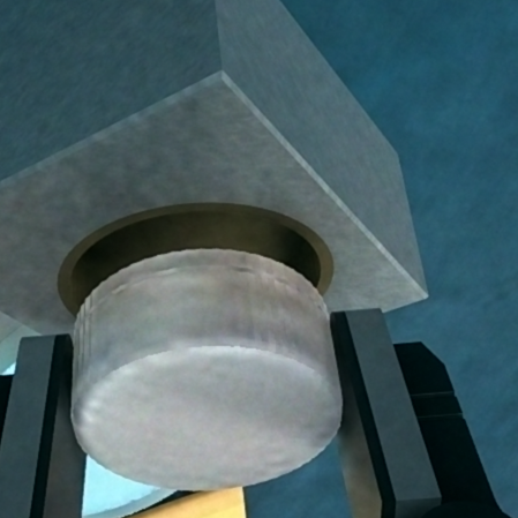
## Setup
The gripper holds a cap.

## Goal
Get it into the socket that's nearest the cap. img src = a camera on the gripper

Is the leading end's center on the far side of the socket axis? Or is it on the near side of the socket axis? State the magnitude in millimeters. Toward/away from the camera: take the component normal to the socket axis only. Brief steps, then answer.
Leading end at (201, 333), socket at (195, 284)
Gap along the axis ≈ 10.2 mm
Pushed straight in, it lands at (196, 276)
Its miss has a component of 7.4 px to the near side
Scale that way ≈ 3.27 px/mm
Offset = 7.4 / 3.27 = 2.3 mm
Answer: near side, 2.3 mm
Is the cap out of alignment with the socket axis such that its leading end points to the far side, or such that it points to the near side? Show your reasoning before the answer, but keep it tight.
Leading end at (201, 333)
10 mm back along its center line: (204, 387)
If it were straight, that would be at (205, 393)
The difference has a component of 4.6 px to the near side
At about 2.88 px/mm, that's 4.6 / 2.88 = 1.6 mm
Its rear end leans asin(1.6 / 10) = 9° that way, so its leading end points to the far side
Answer: far side
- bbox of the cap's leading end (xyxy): [74, 247, 328, 403]
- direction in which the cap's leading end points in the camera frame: [-0.02, -0.77, 0.64]
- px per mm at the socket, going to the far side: 3.2
